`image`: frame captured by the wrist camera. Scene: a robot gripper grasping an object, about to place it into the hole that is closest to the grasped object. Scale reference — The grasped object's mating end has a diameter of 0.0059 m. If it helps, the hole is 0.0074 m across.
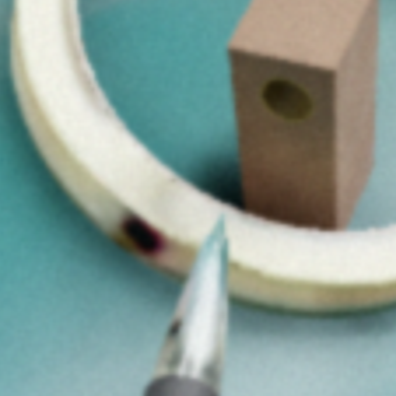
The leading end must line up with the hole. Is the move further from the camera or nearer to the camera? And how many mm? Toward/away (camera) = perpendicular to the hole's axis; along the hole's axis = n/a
further, 2.5 mm
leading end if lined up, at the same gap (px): x=221, y=227

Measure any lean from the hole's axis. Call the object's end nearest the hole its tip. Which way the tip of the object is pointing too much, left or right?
It points too much to the left.
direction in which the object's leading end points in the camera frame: [0.19, -0.89, 0.42]
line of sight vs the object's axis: 55°
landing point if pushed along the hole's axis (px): x=288, y=86
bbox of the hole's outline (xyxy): [262, 79, 311, 119]
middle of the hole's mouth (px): x=286, y=100
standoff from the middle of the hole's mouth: 23.8 mm
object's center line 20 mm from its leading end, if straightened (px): x=159, y=336
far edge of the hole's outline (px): x=278, y=115
